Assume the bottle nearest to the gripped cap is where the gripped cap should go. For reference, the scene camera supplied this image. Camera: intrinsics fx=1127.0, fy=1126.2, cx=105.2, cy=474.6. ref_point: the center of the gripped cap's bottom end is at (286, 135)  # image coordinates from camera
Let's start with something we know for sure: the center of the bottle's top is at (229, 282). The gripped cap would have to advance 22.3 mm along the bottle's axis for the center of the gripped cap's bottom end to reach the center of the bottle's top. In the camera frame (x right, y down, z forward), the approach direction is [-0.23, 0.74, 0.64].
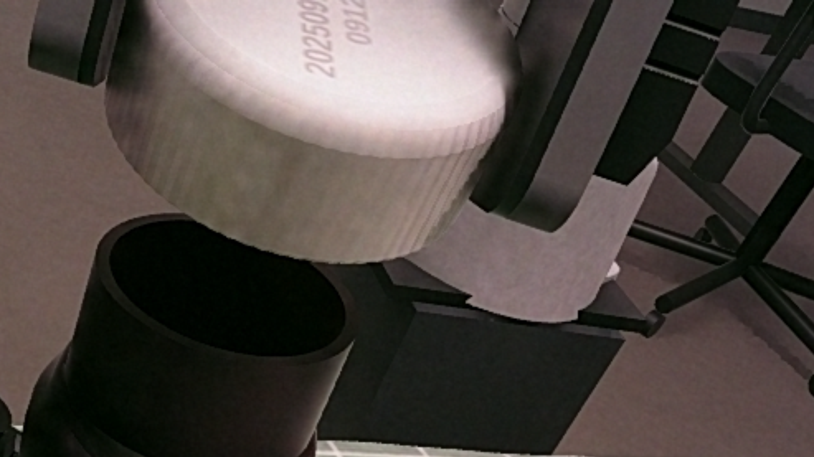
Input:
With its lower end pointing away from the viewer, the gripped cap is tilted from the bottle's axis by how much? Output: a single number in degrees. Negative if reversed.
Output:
12
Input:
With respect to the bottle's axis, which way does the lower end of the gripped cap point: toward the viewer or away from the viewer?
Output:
away
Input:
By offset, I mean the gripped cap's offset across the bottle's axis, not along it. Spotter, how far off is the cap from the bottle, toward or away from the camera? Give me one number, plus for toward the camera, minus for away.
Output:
+5.1 mm
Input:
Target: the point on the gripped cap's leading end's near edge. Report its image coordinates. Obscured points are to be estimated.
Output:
(245, 247)
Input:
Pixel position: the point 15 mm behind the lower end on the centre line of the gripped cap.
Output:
(334, 12)
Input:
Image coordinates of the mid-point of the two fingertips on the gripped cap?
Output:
(305, 87)
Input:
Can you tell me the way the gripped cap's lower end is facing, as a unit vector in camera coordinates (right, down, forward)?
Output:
[-0.20, 0.59, 0.78]
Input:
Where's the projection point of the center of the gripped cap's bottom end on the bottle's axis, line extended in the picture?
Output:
(287, 117)
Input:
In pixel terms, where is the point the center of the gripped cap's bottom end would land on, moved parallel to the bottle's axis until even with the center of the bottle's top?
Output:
(226, 302)
